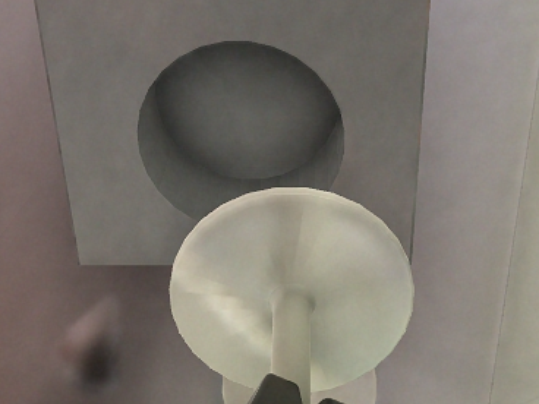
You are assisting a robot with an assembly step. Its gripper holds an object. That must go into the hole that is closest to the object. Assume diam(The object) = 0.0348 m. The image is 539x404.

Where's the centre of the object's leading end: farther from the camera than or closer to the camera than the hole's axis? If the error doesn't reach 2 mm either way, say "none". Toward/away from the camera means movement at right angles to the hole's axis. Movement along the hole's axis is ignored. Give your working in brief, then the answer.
Leading end at (292, 293), hole at (241, 142)
Gap along the axis ≈ 33.9 mm
Pushed straight in, it lands at (295, 185)
Its miss has a component of 37.9 px farther from the camera
Scale that way ≈ 5.19 px/mm
Offset = 37.9 / 5.19 = 7.3 mm
Answer: farther

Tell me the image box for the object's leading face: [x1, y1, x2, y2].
[172, 185, 412, 385]

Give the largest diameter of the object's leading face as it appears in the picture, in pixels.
240

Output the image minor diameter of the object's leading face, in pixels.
199

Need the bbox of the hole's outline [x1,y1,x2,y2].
[136, 41, 344, 231]

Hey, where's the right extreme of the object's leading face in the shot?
(411, 302)

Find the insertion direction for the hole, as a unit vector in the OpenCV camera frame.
[0.00, -0.54, 0.84]

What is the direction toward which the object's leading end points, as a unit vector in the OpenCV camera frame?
[-0.01, -0.54, 0.84]
